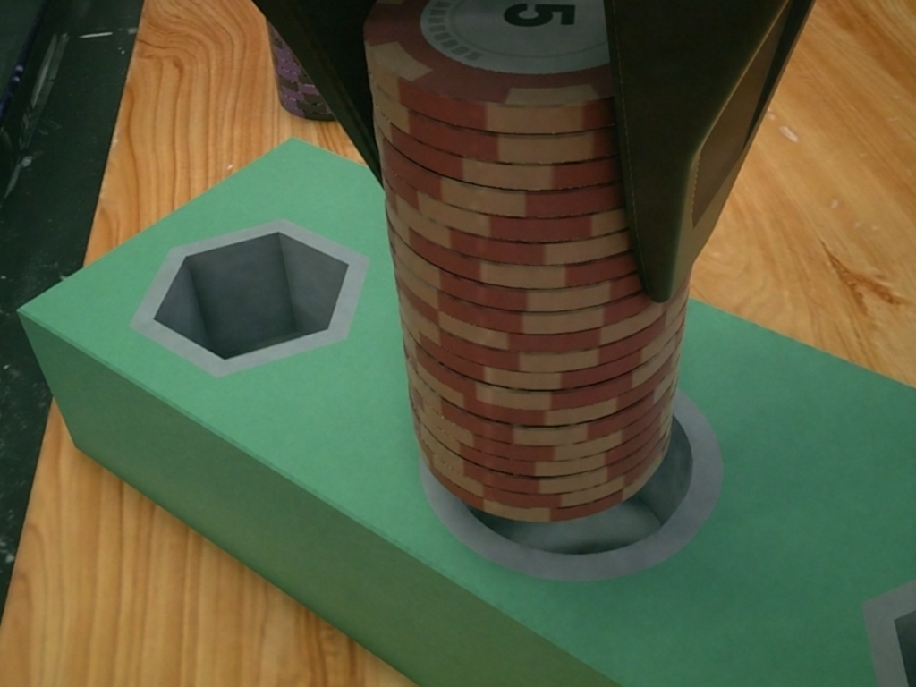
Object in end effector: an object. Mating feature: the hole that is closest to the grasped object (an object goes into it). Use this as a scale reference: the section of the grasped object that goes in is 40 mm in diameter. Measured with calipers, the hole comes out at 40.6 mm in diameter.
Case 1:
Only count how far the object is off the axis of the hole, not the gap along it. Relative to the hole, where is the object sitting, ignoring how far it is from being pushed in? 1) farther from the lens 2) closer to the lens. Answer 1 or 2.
2
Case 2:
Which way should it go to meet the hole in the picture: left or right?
Right
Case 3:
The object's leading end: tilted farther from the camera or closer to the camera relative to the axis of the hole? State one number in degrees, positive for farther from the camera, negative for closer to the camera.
1
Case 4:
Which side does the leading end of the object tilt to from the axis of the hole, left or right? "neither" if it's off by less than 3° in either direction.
neither
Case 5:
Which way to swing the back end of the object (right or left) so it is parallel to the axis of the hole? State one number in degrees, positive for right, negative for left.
1
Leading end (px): (541, 419)
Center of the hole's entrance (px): (569, 453)
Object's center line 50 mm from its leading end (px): (540, 141)
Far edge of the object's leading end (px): (546, 333)
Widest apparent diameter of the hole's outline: 245 px
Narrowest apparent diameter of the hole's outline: 185 px
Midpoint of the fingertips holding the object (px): (533, 208)
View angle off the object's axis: 42°
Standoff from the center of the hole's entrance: 11.9 mm
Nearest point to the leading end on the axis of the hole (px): (572, 403)
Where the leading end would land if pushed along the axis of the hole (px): (539, 469)
